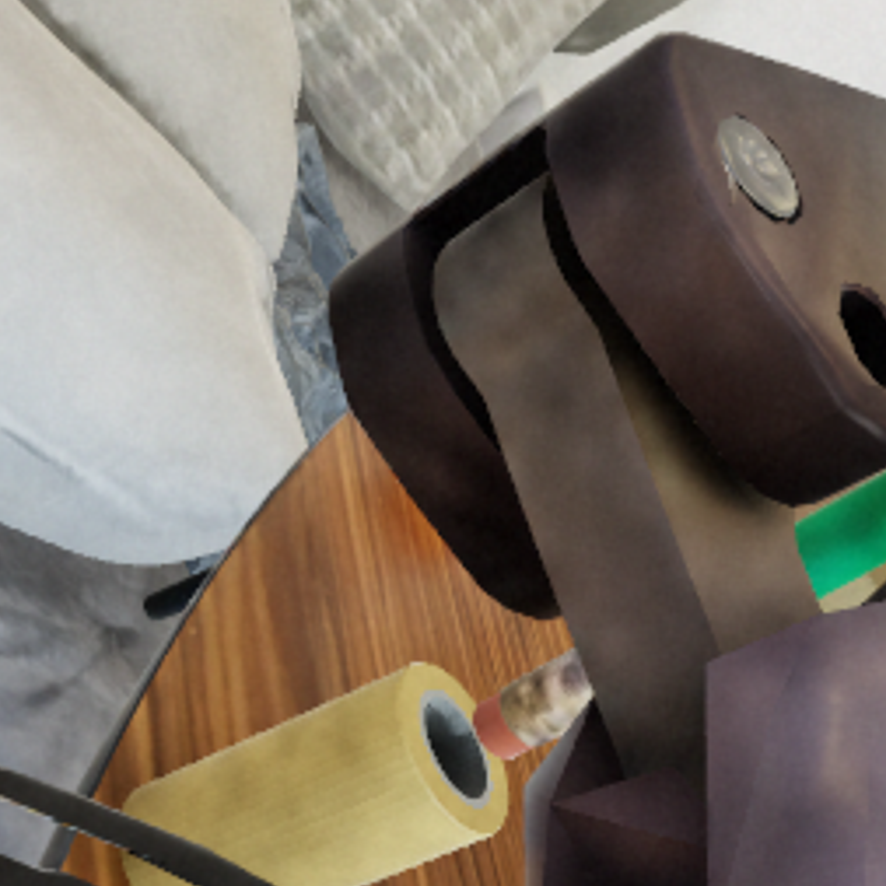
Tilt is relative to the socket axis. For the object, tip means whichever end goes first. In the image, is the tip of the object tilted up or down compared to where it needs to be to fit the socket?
down

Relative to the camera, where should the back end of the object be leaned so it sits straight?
Away from the camera

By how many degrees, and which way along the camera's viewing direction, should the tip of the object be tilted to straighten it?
13.1° toward the camera

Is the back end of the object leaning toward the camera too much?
Yes
